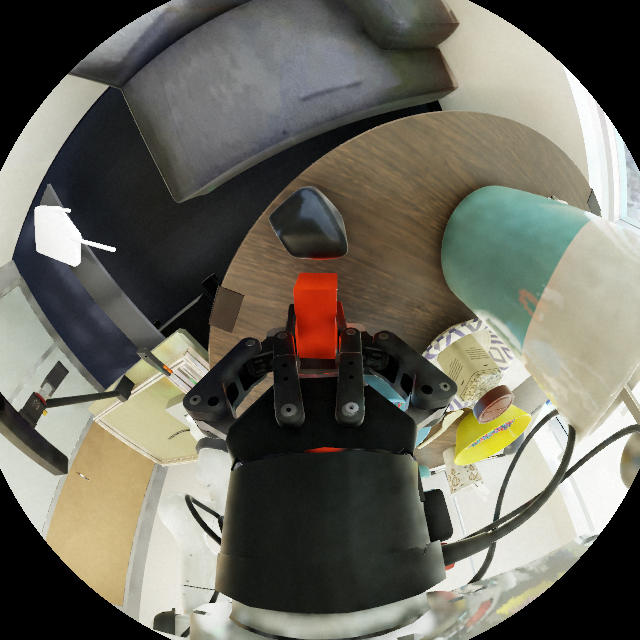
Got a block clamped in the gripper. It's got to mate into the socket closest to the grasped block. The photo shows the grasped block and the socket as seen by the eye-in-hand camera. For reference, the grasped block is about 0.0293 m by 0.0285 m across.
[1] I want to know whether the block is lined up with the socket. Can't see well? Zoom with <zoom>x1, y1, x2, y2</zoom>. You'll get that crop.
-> <zoom>260, 260, 390, 390</zoom>
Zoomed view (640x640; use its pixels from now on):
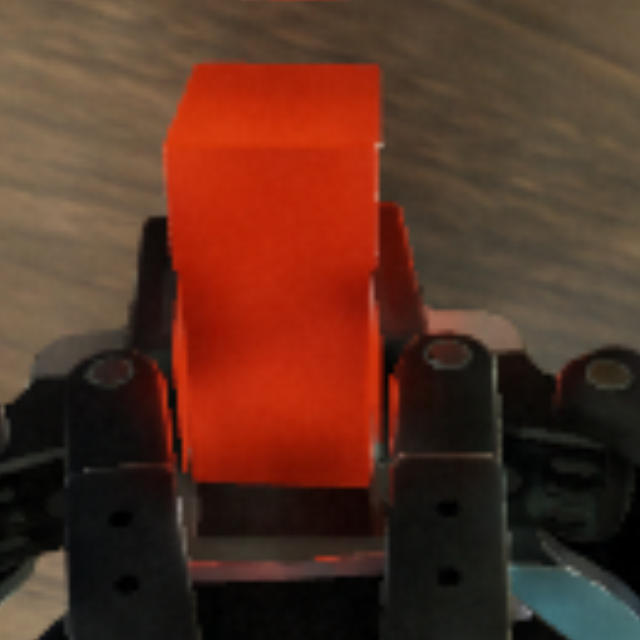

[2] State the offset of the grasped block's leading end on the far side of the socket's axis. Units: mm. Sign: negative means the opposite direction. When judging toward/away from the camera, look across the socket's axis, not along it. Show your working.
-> Leading end at (287, 428), socket at (287, 472)
Gap along the axis ≈ 1.8 mm
Pushed straight in, it lands at (287, 436)
Its miss has a component of 35.1 px away from the camera
Scale that way ≈ 3.97 px/mm
Offset = 35.1 / 3.97 = 8.8 mm
=> 8.8

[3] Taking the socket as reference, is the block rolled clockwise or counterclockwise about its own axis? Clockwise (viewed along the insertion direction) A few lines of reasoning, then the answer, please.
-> Across its leading end, its midline runs from (202, 425) to (372, 431)
Matched to the socket, that would run from (202, 431) to (372, 424)
So it's rolled about 7° clockwise
=> Clockwise

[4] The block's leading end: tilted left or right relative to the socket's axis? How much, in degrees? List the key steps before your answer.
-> Leading end at (287, 428)
50 mm back along its center line: (280, 159)
If it were straight, that would be at (299, 160)
The difference has a component of 19.2 px left
At about 6.95 px/mm, that's 19.2 / 6.95 = 2.8 mm
Its back end leans asin(2.8 / 50) = 3° that way, so its leading end points right
=> 3° right

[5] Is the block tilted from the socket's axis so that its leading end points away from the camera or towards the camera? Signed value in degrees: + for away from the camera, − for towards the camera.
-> 0

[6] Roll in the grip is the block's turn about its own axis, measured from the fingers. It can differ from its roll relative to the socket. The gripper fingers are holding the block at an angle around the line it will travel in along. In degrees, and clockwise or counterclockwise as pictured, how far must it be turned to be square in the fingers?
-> 7 degrees, counterclockwise

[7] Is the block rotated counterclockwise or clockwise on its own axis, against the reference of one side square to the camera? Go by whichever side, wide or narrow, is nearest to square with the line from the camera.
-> Clockwise

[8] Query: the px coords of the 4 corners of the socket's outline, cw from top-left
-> (198, 412), (369, 412), (387, 537), (194, 538)

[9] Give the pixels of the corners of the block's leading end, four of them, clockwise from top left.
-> (213, 373), (374, 378), (370, 490), (190, 484)

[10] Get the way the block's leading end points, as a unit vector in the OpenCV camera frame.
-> [0.02, 0.84, 0.55]

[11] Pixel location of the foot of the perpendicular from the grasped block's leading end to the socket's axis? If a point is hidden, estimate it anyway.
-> (287, 463)
